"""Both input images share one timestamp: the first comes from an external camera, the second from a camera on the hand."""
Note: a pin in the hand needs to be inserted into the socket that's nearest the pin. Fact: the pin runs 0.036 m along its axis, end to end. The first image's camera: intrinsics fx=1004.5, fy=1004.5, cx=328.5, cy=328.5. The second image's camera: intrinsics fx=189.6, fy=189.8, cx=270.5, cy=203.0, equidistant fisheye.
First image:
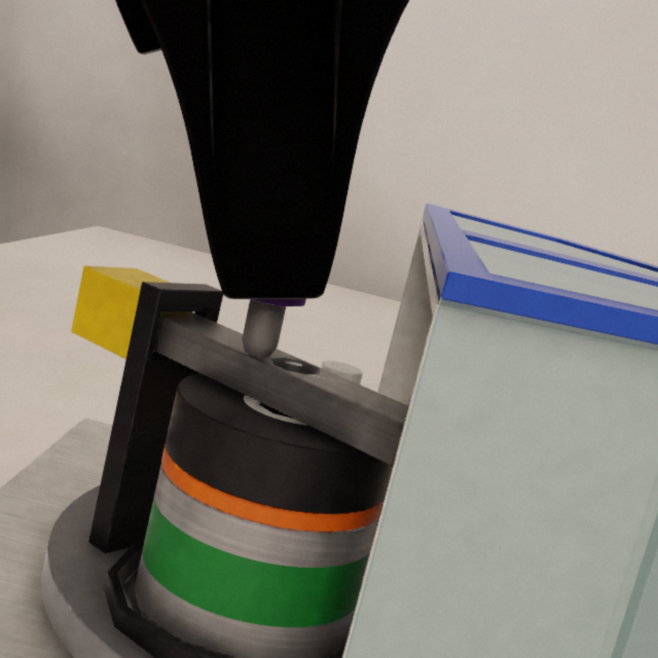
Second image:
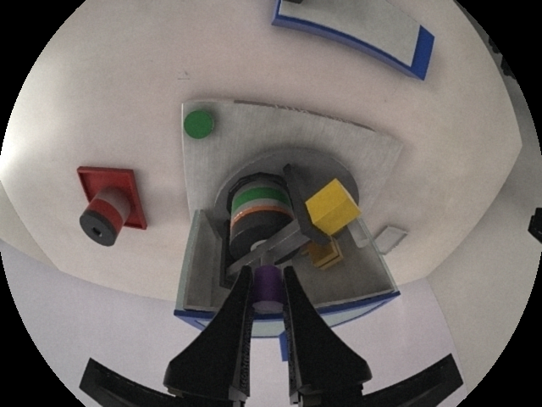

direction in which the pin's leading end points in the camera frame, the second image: [-0.01, -0.63, 0.77]
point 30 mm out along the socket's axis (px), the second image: (271, 300)
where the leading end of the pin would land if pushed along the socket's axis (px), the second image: (267, 252)
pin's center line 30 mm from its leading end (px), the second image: (267, 296)
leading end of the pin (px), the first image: (257, 353)

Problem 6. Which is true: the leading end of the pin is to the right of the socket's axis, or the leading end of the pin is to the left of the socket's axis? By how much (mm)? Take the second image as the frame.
right, 1 mm
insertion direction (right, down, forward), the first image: [-0.23, 0.95, 0.19]
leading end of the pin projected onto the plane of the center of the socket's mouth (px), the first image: (256, 357)
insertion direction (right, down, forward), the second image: [-0.10, -0.65, 0.75]
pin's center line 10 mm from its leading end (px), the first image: (266, 311)

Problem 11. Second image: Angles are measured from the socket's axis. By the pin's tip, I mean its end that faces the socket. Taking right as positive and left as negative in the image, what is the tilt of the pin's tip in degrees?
5°

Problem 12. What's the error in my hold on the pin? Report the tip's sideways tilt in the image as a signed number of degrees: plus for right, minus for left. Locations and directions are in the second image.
5°
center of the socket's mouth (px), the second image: (267, 259)
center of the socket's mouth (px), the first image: (295, 366)
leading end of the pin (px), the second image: (267, 253)
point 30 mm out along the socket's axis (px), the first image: (326, 236)

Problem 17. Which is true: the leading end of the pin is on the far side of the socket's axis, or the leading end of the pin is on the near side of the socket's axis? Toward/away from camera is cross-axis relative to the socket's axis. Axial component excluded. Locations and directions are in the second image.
near side

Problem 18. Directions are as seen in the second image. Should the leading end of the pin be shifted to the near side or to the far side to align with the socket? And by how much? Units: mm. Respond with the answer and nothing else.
far side, 9 mm
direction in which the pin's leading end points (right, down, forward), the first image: [-0.22, 0.94, 0.28]

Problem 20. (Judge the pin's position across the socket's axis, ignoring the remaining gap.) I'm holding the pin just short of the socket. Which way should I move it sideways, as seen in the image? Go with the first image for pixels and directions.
Right.

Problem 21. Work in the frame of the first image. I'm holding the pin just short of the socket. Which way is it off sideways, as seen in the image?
Left.
